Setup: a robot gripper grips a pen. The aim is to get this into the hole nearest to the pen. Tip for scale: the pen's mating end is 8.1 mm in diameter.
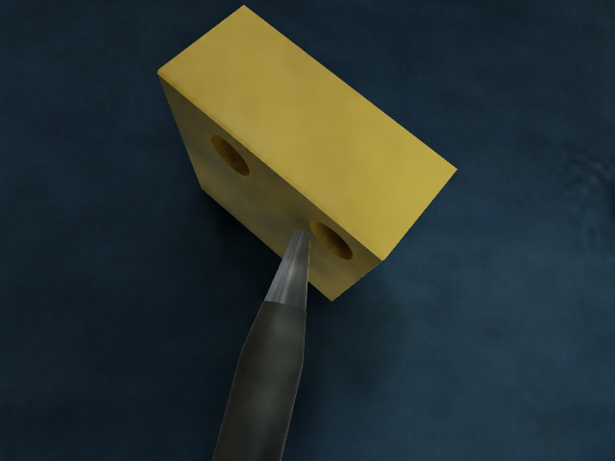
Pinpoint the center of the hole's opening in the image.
(330, 240)

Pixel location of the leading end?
(302, 232)

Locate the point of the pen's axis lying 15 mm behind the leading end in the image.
(281, 319)

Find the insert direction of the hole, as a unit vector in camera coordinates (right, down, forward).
[0.64, -0.70, 0.30]

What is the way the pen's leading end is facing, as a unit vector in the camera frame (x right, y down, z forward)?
[0.22, -0.92, 0.32]

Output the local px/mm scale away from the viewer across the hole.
1.9

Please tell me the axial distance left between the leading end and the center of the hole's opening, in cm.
0.20

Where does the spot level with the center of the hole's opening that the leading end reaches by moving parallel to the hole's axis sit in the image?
(310, 224)

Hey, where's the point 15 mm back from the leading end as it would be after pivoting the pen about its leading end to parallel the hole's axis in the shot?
(242, 298)

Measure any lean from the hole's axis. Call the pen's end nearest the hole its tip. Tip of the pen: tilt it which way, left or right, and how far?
27° to the right
